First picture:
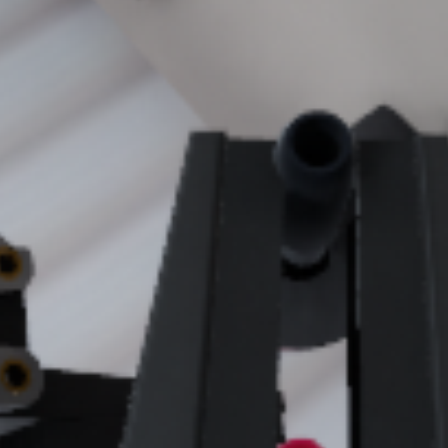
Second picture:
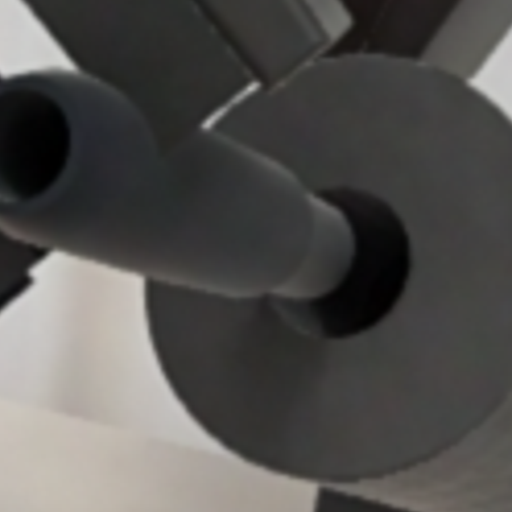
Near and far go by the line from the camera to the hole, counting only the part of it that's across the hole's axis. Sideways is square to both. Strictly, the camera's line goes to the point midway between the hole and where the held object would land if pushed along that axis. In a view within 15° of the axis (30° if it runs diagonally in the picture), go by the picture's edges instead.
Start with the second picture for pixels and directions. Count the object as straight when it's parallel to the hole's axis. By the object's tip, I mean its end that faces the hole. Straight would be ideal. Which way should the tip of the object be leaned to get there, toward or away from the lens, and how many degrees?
Toward the lens, 6°
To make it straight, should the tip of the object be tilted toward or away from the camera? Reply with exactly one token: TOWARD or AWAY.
TOWARD
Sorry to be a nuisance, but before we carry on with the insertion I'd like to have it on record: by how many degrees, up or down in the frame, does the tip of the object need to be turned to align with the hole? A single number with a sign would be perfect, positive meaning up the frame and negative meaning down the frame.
-3°
